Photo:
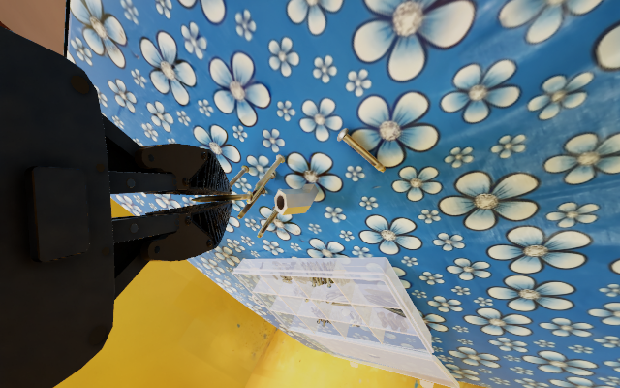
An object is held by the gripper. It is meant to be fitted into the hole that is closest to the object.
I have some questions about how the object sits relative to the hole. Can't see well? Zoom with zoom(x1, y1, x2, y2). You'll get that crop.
zoom(200, 110, 310, 220)
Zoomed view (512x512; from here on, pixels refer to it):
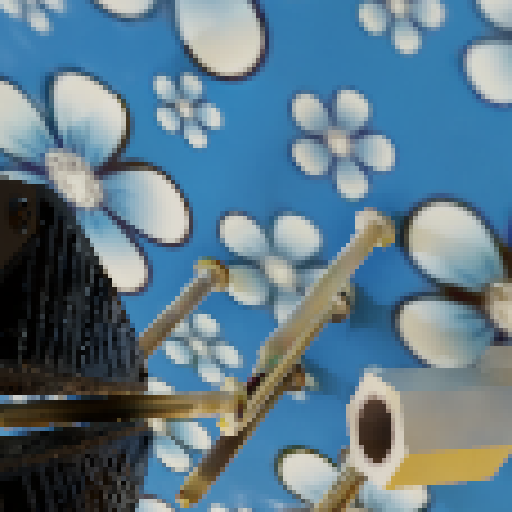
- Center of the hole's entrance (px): (375, 430)
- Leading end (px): (243, 400)
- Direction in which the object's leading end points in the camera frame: [0.83, -0.05, 0.56]
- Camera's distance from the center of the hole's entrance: 22.9 cm
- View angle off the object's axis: 69 degrees
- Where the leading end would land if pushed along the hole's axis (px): (369, 394)
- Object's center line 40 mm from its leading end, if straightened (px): (17, 411)

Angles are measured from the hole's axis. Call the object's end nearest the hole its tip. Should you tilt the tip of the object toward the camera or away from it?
away

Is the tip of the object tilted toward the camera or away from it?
toward

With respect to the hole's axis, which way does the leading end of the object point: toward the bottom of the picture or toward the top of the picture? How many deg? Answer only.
Up, 1 degree
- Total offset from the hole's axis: 7 mm
